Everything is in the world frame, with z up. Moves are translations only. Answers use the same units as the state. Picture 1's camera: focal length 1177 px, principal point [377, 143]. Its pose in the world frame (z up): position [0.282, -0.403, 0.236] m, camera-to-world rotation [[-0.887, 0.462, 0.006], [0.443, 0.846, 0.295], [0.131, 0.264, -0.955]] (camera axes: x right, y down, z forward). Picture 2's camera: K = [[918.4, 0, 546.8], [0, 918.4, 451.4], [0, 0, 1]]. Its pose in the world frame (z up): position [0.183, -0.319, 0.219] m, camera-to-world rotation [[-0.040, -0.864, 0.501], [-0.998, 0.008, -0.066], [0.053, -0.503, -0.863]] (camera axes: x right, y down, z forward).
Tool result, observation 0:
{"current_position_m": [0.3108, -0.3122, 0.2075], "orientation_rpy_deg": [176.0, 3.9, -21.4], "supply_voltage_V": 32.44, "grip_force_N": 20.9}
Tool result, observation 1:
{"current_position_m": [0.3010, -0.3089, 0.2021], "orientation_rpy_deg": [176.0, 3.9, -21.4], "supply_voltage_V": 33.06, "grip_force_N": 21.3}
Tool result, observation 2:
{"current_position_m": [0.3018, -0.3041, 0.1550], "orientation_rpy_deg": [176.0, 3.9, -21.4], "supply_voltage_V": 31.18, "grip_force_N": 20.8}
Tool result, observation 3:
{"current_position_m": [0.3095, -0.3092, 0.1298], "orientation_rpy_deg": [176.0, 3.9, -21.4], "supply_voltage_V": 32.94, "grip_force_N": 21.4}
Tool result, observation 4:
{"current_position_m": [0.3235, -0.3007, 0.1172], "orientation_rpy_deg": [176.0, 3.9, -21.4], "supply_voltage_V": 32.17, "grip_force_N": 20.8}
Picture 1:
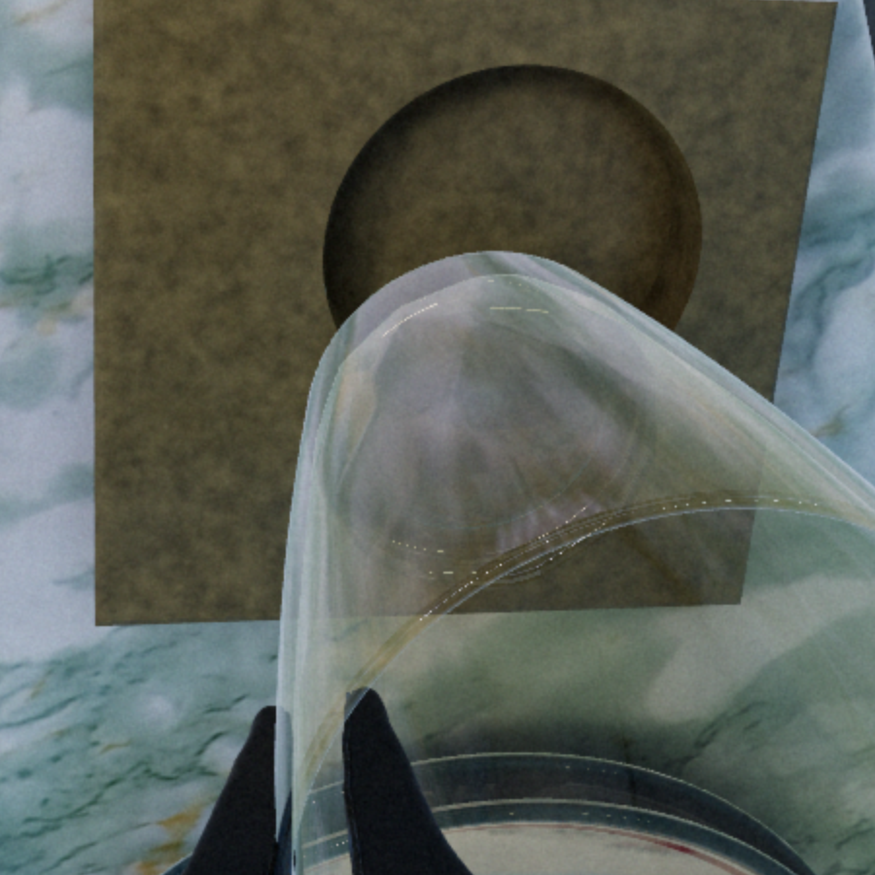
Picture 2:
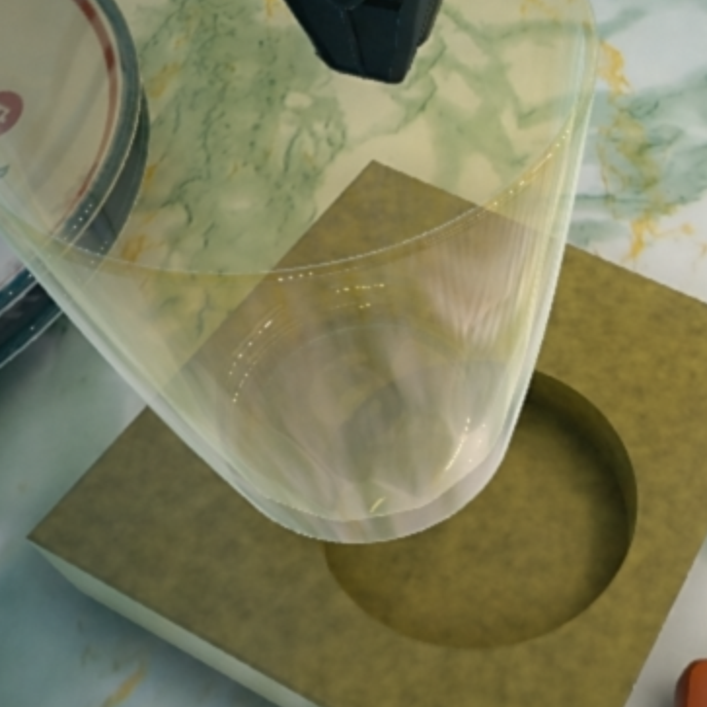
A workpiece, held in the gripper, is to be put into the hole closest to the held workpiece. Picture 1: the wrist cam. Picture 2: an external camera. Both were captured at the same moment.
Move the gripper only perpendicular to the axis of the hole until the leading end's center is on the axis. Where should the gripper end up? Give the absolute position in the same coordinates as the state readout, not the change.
[0.3054, -0.3234, 0.1172]
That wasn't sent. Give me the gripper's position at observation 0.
[0.3108, -0.3122, 0.2075]
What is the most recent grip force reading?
20.8 N
